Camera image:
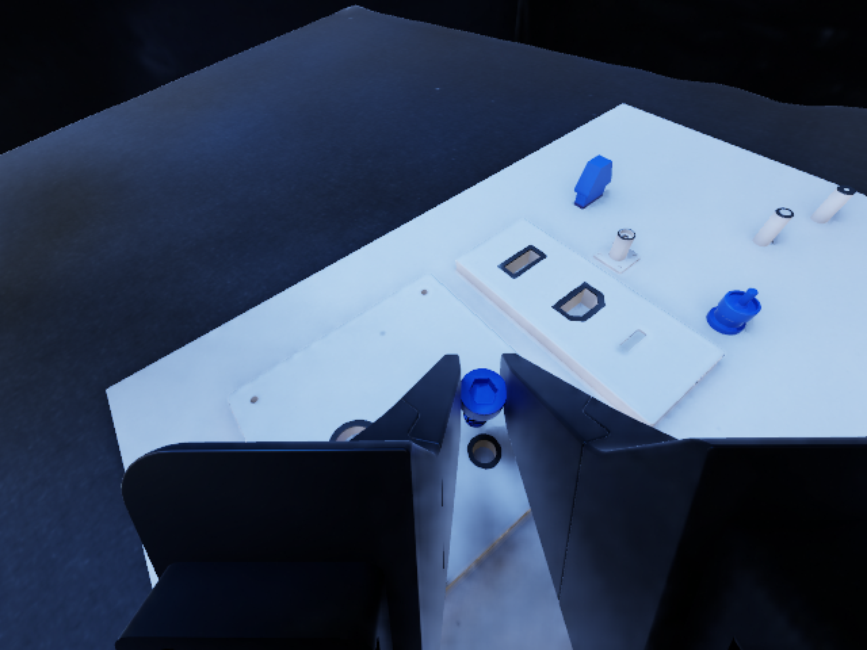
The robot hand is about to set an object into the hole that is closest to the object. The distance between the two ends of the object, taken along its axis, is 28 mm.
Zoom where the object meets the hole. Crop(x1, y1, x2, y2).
crop(390, 340, 560, 510)
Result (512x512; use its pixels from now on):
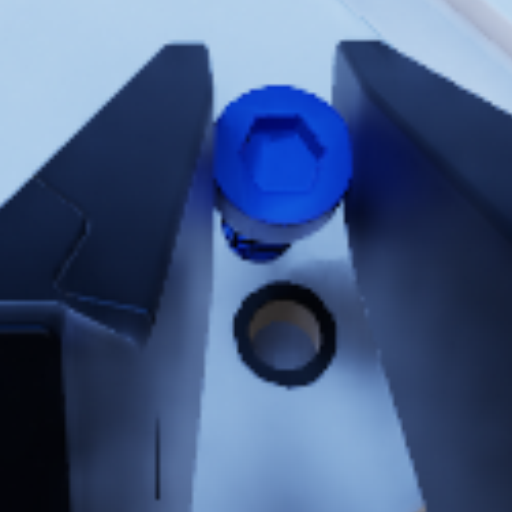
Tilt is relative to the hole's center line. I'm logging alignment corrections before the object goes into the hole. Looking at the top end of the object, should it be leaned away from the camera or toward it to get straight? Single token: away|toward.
away
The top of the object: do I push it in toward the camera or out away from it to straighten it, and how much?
Out away from the camera, 8 degrees
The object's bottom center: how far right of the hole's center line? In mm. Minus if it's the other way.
-3.8
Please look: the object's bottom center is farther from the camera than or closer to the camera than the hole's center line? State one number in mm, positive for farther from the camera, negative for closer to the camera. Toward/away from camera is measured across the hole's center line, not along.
5.0
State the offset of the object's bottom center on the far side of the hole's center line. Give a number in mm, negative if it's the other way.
5.0
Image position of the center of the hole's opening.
(284, 333)
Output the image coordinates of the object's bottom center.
(258, 225)
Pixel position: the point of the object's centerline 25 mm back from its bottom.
(275, 161)
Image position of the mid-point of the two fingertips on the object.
(255, 93)
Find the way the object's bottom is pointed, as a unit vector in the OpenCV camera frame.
[0.04, 0.45, 0.89]
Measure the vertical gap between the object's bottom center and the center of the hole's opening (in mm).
21.8 mm
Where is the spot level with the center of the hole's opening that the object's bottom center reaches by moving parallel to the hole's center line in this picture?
(256, 290)
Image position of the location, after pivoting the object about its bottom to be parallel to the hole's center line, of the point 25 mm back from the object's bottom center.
(261, 122)
